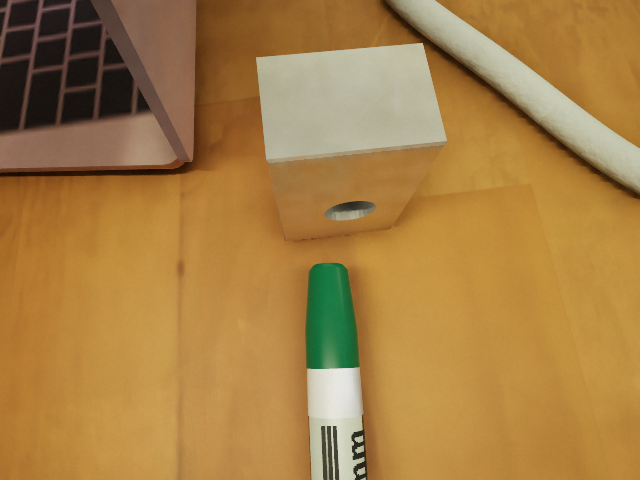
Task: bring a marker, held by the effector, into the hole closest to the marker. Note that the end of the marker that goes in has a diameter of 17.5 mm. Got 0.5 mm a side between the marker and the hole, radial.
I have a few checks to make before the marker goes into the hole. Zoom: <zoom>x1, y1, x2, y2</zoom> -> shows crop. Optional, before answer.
<zoom>130, 120, 490, 480</zoom>
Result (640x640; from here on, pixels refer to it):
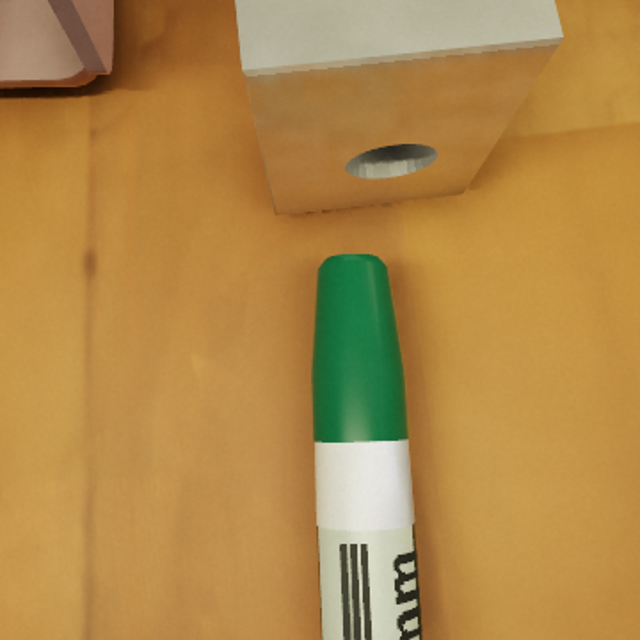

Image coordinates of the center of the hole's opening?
x=391, y=162

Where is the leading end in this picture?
x=352, y=259

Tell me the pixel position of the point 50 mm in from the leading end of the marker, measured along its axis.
x=361, y=534

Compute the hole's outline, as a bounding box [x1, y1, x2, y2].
[345, 144, 437, 178]

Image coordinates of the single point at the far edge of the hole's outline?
x=392, y=177

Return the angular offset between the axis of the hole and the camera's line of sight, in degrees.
70°

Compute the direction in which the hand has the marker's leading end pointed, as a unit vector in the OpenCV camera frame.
[-0.03, -0.96, 0.28]

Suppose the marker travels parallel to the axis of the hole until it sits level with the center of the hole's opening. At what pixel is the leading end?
x=340, y=176

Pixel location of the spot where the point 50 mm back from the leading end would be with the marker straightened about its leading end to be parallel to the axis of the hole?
x=389, y=532

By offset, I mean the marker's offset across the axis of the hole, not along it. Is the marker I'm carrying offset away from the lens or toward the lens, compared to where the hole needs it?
It's offset away from the lens.

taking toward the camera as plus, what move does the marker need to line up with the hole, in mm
+4.2 mm

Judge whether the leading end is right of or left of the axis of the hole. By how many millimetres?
Left, 10.5 mm

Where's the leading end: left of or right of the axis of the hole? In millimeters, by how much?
Left, 10.5 mm

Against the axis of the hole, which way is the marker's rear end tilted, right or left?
Left

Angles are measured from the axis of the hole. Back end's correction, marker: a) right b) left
a
